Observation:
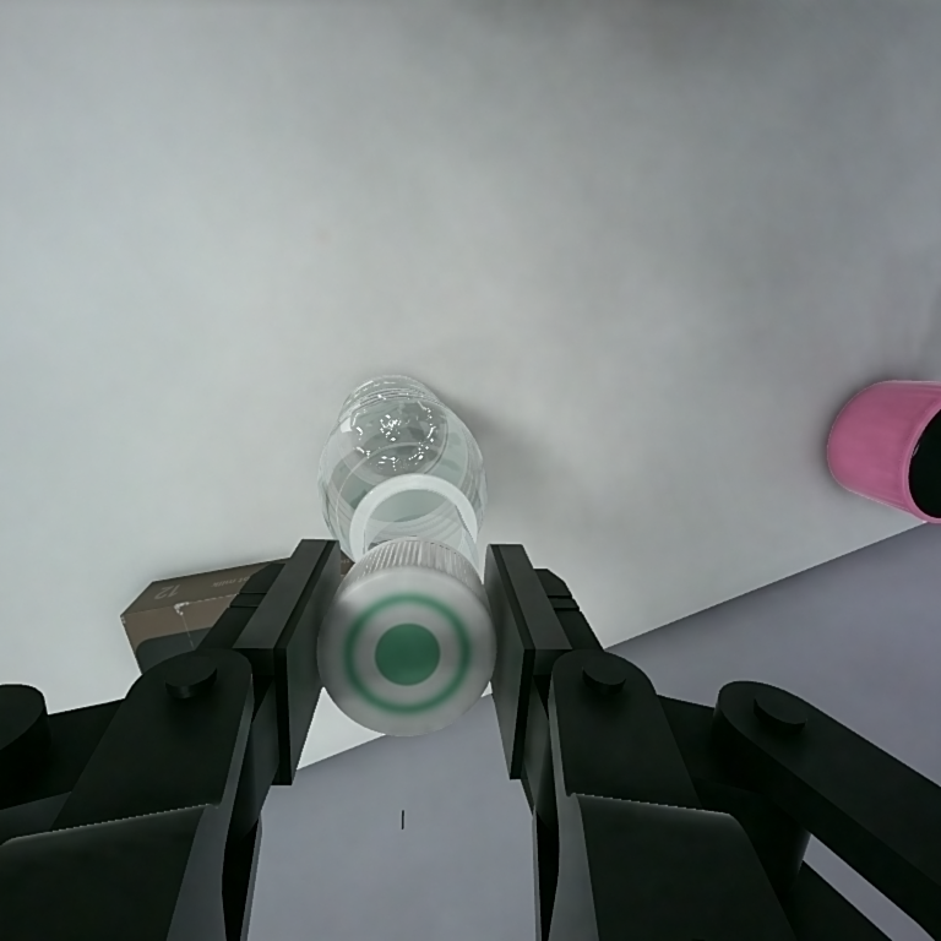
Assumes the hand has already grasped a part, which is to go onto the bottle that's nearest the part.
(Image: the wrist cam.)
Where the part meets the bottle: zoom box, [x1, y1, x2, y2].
[320, 460, 590, 730]
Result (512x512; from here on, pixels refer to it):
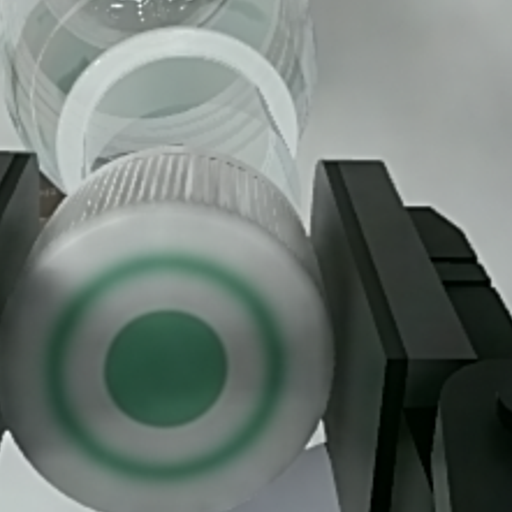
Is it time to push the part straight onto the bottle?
Not yet. Swing the part's tail end 6° right and 10° away from the camera, pivoting on its leading end. Shift the part 3.4 mm right and 4.6 mm towards the camera. Then slide it straight on.
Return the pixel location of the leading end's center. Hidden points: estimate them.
[176, 280]
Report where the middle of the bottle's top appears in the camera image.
[193, 206]
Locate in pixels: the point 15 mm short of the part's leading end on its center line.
[169, 344]
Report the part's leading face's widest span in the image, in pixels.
279 px
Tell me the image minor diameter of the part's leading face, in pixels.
265 px
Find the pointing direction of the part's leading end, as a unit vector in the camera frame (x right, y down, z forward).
[-0.08, -0.11, 0.99]
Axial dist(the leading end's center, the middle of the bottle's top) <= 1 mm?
no
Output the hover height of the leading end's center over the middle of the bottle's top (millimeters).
7.0 mm
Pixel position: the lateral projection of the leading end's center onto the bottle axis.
[200, 236]
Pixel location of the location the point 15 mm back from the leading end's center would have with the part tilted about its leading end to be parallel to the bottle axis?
[189, 366]
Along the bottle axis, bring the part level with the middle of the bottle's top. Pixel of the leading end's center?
[171, 248]
